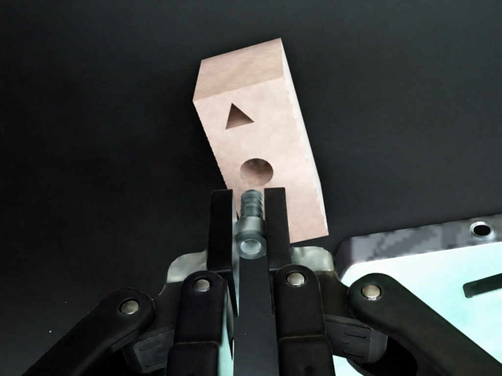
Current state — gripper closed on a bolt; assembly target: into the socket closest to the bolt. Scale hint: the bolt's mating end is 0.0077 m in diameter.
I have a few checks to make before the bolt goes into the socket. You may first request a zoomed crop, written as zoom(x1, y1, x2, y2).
zoom(160, 140, 310, 290)
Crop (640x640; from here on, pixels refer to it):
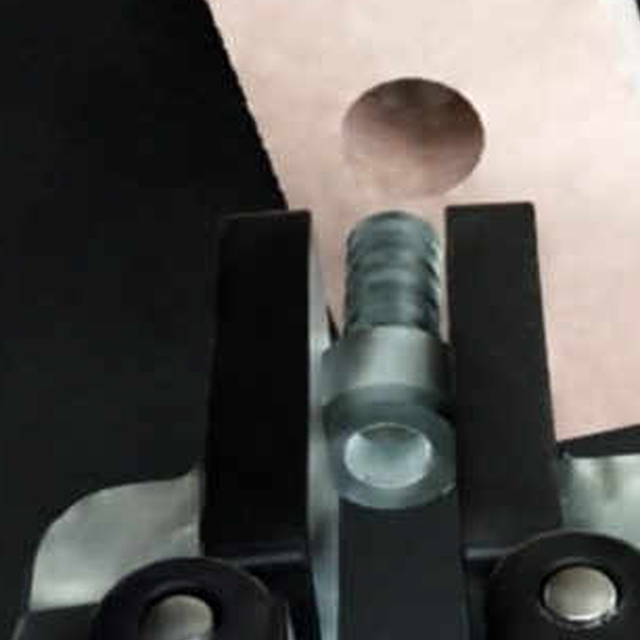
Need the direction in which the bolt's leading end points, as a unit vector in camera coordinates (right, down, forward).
[0.02, -0.61, 0.80]
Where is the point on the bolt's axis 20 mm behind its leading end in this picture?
(389, 411)
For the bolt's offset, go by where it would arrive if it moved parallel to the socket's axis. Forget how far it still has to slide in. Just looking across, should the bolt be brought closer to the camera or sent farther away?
farther away
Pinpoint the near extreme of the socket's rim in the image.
(412, 77)
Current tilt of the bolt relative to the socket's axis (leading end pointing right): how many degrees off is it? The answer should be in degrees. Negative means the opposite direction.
0.2
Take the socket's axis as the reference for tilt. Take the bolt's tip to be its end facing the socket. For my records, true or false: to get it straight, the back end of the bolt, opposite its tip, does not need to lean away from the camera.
True
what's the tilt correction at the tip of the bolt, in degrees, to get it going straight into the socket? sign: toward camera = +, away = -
-1.6°
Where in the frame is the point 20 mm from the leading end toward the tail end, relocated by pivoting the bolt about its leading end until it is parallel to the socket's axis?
(390, 405)
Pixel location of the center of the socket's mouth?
(412, 139)
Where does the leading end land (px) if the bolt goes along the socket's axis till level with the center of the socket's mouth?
(395, 114)
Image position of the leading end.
(393, 247)
